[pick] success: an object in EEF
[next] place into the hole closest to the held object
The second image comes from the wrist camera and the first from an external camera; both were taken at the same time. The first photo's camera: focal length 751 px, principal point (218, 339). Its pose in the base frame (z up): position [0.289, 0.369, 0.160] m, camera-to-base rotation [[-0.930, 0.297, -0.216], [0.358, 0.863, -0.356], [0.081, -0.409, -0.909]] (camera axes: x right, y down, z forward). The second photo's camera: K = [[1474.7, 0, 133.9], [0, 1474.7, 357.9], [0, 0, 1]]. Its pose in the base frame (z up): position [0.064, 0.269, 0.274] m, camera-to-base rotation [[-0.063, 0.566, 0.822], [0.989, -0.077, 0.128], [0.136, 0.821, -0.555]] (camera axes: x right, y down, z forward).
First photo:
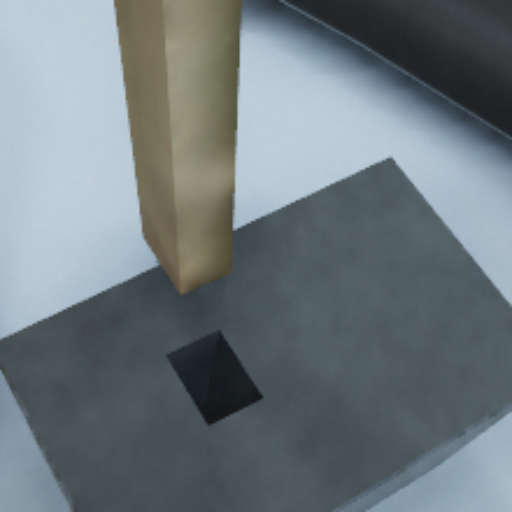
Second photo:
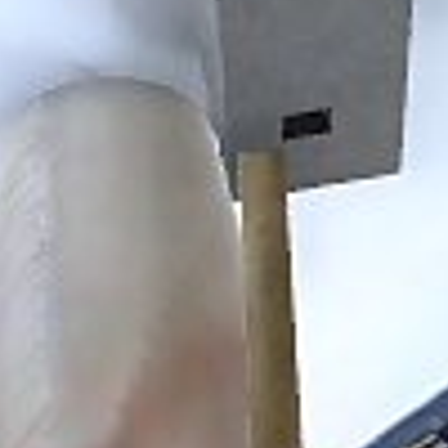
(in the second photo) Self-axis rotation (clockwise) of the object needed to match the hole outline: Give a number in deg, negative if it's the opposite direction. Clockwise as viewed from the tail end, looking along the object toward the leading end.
-0.7
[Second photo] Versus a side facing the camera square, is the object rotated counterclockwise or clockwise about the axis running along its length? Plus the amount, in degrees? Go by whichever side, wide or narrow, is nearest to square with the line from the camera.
Unclear from this view: somewhere between 31.0 degrees clockwise and 4.0 degrees counterclockwise. A closer look or another angle would help.
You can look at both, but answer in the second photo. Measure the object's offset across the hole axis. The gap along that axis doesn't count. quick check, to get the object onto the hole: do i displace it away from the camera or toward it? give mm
away from the camera, 3.7 mm
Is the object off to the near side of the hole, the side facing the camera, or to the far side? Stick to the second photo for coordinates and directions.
near
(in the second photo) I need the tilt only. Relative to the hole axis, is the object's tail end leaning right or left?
left
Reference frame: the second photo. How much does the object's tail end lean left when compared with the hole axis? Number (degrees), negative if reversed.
8.0
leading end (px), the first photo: (186, 255)
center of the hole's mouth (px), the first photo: (214, 376)
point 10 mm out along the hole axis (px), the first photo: (221, 340)
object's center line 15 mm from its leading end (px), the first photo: (182, 153)
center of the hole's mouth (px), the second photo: (307, 124)
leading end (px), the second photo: (261, 160)
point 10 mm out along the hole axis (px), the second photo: (317, 162)
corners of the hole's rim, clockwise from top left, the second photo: (281, 116), (332, 107), (331, 132), (282, 140)
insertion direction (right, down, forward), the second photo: [-0.14, -0.82, 0.56]
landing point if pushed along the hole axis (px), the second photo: (252, 126)
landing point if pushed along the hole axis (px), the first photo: (183, 294)
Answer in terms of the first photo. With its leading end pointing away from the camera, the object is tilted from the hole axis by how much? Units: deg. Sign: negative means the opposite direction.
-6.5
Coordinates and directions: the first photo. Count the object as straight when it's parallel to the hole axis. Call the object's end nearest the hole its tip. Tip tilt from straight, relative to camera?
6.5° toward the camera.
